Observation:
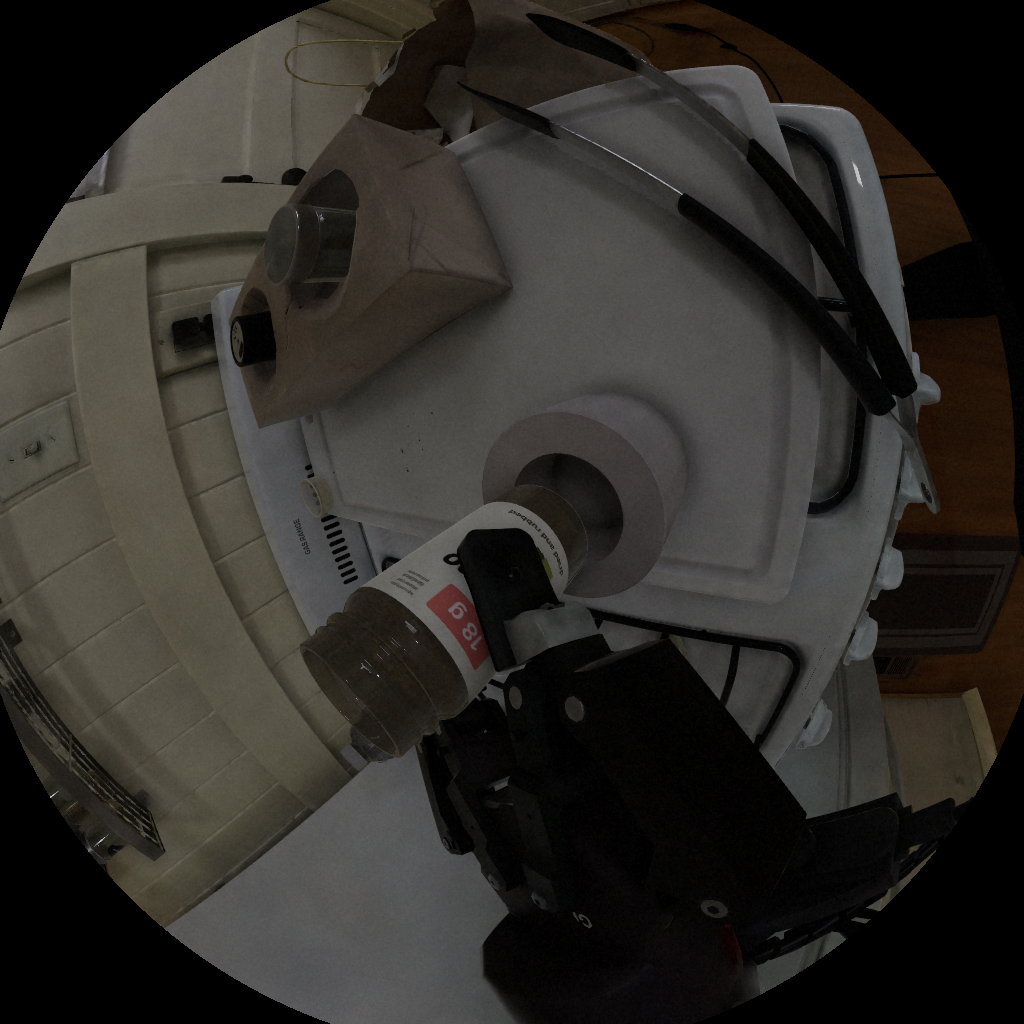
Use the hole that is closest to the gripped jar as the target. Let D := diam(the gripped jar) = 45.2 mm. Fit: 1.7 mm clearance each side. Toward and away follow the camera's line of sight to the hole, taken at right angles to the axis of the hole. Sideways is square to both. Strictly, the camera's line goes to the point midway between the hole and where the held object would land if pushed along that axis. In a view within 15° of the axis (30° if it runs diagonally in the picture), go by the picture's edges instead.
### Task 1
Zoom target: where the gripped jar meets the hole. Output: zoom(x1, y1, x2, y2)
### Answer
zoom(320, 360, 730, 770)
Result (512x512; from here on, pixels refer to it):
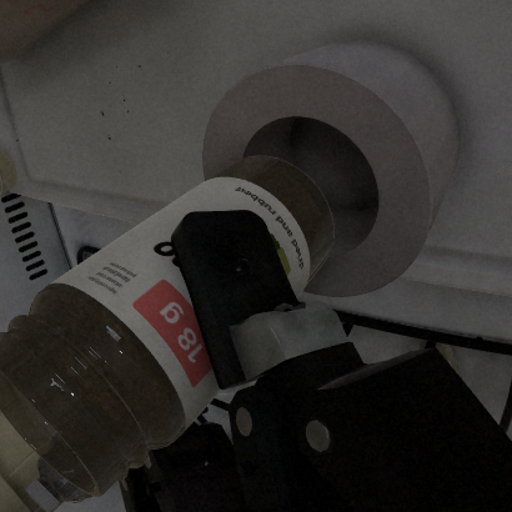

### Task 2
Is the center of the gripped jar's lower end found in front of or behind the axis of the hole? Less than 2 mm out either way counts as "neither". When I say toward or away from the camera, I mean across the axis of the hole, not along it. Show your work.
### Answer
Leading end at [274, 216], hole at [305, 190]
Gap along the axis ≈ 1.5 mm
Pushed straight in, it lands at [276, 214]
Its miss has a component of 37.0 px away from the viewer
Scale that way ≈ 2.42 px/mm
Offset = 37.0 / 2.42 = 15.3 mm
Answer: Behind

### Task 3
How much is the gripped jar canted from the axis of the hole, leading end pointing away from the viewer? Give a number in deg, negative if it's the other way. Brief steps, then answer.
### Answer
If it were straight, the gripped jar would be seen about 41° from end-on
It's seen about 40° from end-on
Its tail end leans 41 - 40 = 1° toward the viewer, so its leading end points away from the viewer
Answer: 1

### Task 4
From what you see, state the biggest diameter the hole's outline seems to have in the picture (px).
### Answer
153 px

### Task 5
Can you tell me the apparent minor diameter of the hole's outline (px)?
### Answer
124 px

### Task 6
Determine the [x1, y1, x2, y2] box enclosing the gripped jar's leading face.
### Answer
[220, 154, 335, 272]

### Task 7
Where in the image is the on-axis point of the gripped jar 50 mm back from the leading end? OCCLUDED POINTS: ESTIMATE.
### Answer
[182, 300]

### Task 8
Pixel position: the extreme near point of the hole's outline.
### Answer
[355, 144]

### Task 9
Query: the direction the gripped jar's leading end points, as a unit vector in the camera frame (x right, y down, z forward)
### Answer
[0.53, -0.40, 0.75]

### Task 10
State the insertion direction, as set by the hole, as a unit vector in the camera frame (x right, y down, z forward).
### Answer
[0.54, -0.39, 0.75]

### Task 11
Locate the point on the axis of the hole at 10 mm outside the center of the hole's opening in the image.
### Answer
[291, 204]

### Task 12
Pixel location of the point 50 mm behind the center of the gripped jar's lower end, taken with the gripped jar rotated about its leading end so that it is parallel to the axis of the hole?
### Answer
[181, 299]

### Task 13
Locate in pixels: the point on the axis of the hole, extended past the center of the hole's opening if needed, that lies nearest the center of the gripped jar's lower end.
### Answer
[303, 192]
